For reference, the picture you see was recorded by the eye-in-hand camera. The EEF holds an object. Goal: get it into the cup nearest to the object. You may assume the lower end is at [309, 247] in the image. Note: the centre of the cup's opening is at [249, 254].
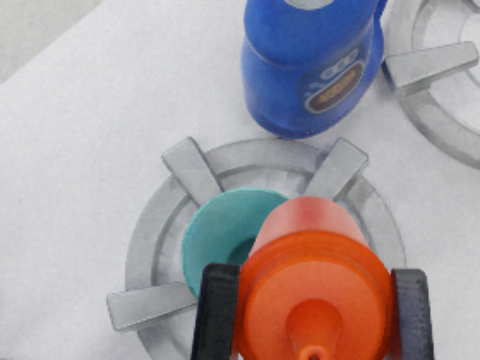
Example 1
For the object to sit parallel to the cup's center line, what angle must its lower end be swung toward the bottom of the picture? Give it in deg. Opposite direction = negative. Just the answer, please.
+17.9
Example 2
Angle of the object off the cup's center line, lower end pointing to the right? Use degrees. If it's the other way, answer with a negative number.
-1.6
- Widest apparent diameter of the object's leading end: 104 px
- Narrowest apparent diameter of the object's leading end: 101 px
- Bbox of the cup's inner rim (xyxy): [184, 190, 315, 319]
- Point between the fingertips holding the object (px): [312, 284]
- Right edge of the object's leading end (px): [361, 246]
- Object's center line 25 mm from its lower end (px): [310, 261]
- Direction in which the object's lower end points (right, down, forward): [-0.02, 0.05, 1.00]
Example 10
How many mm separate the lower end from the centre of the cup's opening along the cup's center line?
Unclear from nearly end-on: about 0 to 18 mm. A side view would help.
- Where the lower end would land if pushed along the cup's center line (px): [309, 250]
